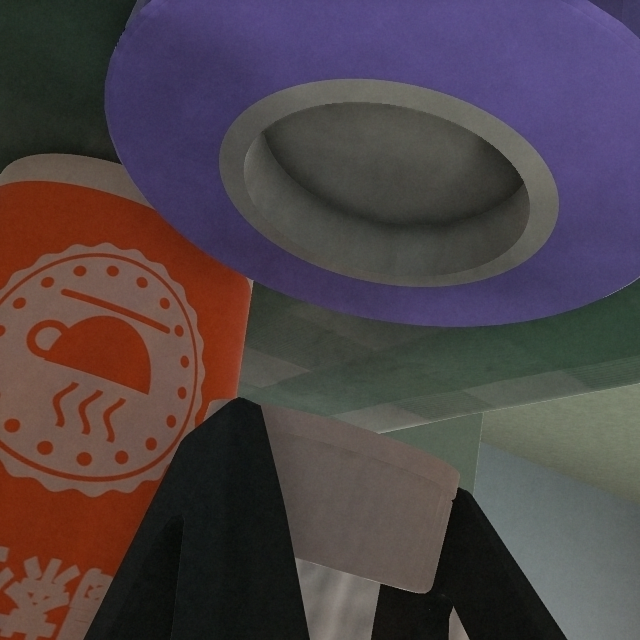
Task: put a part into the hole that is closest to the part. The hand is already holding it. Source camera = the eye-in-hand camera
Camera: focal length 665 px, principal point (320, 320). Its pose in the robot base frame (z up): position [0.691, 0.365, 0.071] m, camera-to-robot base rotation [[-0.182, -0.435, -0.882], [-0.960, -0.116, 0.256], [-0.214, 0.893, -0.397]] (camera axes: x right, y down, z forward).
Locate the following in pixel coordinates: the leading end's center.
(332, 442)
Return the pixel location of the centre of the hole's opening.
(381, 205)
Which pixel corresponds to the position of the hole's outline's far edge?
(367, 271)
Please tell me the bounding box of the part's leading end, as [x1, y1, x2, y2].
[209, 399, 459, 480]
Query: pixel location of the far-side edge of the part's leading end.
(329, 458)
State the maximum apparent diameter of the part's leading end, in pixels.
261 px
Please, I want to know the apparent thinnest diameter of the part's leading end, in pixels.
39 px
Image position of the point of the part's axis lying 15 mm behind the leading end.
(303, 545)
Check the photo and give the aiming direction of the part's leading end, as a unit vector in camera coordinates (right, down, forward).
[0.27, -0.91, 0.31]
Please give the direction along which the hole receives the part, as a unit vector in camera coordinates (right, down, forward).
[0.21, -0.89, 0.40]
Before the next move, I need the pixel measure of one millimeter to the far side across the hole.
4.2
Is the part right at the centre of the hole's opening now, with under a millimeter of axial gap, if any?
No
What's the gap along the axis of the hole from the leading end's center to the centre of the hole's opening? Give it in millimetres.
28.7 mm
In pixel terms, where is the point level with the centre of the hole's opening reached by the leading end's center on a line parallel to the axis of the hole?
(367, 275)
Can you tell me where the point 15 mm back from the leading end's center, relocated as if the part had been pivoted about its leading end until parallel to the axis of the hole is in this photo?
(309, 546)
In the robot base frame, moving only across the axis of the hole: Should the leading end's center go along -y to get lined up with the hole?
Yes
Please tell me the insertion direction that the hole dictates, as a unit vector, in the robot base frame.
[0.00, 0.00, -1.00]
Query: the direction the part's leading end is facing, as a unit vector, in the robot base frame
[0.07, -0.08, -0.99]
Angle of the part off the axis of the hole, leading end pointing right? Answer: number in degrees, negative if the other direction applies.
3.5
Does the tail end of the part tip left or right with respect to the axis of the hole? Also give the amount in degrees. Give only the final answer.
Left, 3.5 degrees
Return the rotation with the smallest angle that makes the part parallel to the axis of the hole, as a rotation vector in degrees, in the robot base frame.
[5, 4, 0]
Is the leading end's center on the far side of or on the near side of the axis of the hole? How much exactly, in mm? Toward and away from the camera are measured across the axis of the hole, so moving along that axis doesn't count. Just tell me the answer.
Far side, 20.8 mm
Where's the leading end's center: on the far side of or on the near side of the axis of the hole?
Far side
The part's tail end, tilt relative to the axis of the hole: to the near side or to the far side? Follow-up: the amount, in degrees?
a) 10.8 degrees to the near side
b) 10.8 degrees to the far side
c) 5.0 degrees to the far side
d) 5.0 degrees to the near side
c
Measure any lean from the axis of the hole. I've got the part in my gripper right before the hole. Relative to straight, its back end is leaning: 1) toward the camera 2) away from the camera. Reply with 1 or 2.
2
